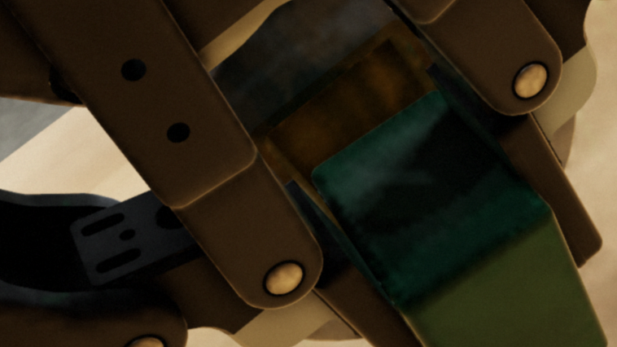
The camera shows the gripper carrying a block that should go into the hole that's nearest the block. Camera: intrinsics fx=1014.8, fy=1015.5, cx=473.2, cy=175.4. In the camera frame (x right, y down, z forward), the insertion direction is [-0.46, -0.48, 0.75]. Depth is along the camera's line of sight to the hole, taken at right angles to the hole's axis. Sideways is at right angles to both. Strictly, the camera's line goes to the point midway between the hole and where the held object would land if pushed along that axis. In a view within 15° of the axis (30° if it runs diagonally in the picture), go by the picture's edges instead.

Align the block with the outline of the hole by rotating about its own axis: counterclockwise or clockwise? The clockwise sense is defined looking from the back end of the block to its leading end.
Counterclockwise

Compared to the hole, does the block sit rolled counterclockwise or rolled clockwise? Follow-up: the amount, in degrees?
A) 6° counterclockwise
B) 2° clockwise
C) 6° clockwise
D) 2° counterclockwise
C

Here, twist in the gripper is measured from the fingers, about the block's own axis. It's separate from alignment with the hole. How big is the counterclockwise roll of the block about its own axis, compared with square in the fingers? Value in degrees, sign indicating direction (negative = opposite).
-6

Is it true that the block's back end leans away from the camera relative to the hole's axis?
Yes

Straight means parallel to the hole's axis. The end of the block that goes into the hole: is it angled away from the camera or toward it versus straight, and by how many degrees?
Toward the camera, 5°

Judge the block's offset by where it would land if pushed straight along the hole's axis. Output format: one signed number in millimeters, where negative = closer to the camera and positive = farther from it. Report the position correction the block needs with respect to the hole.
-6

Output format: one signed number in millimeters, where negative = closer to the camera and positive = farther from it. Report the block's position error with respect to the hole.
6

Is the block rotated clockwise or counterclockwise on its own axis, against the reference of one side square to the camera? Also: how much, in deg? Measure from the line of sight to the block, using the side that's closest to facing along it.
Clockwise, 6°

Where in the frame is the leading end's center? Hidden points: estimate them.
(413, 199)

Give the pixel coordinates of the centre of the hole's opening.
(393, 165)

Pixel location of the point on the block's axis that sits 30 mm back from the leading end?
(498, 307)

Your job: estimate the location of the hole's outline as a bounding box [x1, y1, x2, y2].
[258, 28, 507, 284]

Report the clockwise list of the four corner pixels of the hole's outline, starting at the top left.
(258, 140), (399, 28), (507, 187), (387, 284)

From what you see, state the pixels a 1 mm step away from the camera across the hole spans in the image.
4.6

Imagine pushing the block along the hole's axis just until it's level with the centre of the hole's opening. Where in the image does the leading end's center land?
(406, 190)

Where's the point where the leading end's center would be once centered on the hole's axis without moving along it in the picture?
(400, 174)

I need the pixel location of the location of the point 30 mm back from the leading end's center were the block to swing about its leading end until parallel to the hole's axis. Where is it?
(494, 295)
